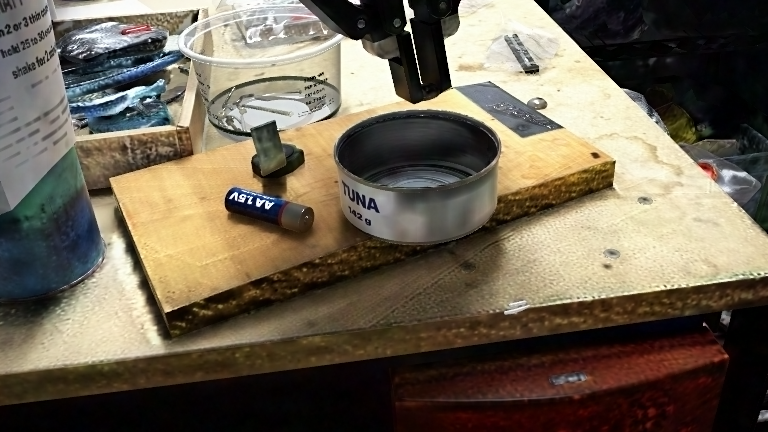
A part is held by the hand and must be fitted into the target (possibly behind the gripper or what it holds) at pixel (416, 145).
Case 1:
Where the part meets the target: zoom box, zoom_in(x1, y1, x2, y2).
zoom_in(220, 0, 560, 340)
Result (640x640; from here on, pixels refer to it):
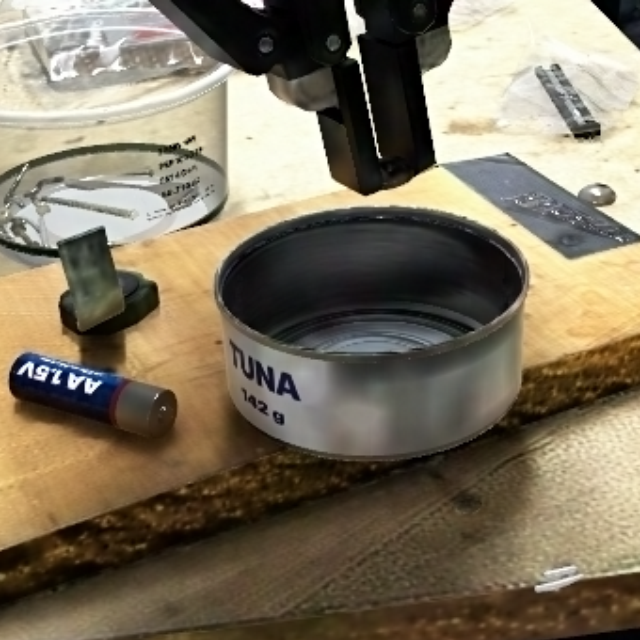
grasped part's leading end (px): [388, 179]
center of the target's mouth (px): [370, 274]
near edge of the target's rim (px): [372, 352]
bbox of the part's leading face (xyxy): [362, 167, 415, 191]
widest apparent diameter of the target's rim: 306 px
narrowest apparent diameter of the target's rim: 143 px
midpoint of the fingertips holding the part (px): [383, 174]
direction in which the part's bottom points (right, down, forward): [0.19, 0.83, 0.53]
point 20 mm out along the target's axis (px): [367, 207]
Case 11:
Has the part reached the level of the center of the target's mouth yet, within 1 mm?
no
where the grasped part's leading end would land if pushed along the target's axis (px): [390, 237]
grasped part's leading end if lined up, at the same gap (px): [368, 213]
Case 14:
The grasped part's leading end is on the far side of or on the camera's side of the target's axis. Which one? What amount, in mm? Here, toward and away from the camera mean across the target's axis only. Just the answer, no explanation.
22 mm to the far side
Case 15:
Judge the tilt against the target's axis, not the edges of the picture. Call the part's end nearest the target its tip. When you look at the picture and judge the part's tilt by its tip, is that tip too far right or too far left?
The tip is too far right.
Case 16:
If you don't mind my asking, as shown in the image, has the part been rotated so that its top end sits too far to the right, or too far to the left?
Its top end sits 7° too far to the left.
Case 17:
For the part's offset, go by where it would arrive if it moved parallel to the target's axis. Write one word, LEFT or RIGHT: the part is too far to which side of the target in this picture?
RIGHT
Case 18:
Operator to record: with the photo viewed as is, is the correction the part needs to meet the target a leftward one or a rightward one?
Leftward
